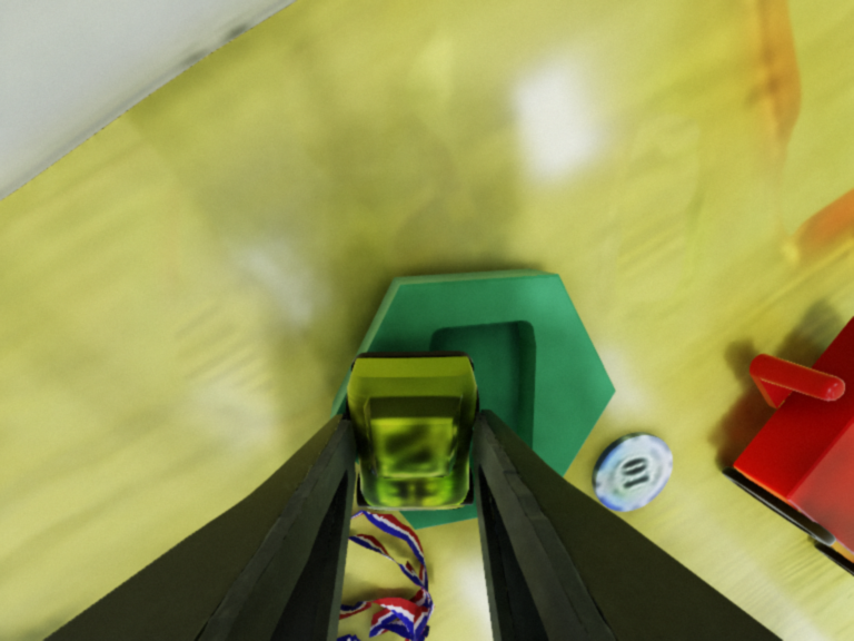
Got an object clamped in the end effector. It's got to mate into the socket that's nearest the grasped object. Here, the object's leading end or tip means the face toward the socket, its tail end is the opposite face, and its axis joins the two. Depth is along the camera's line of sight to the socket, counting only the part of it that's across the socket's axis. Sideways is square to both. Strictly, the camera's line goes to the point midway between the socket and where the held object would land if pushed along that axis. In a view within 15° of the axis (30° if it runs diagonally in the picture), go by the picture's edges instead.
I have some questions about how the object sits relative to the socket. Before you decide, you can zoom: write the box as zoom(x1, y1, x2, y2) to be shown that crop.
zoom(190, 200, 600, 610)
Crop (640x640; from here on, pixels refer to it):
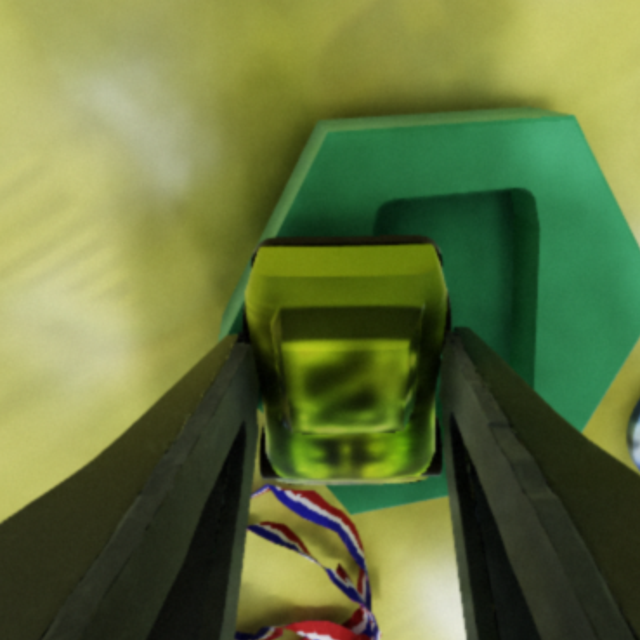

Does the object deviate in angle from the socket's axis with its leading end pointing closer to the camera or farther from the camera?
closer

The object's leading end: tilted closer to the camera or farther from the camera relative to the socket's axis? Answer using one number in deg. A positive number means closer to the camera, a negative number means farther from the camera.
5

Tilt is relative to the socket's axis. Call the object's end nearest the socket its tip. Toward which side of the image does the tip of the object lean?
Right

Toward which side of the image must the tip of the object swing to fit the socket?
Left

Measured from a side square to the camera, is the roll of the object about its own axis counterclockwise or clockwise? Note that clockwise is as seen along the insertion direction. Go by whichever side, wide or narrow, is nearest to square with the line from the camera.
counterclockwise

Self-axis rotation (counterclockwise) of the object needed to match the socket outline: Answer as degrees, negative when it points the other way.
1

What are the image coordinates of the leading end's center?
[350, 363]

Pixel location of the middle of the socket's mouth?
[457, 327]

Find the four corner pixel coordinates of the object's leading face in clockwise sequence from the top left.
[246, 234], [446, 231], [433, 467], [273, 470]

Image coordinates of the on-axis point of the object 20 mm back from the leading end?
[348, 452]

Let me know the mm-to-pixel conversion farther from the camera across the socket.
4.0

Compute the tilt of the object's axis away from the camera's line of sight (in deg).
42 deg

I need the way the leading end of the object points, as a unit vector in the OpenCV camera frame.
[-0.02, -0.40, 0.92]

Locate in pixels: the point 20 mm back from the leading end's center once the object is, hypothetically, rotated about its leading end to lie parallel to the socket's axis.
[369, 433]

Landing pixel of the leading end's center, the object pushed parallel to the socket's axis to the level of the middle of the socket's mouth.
[344, 342]
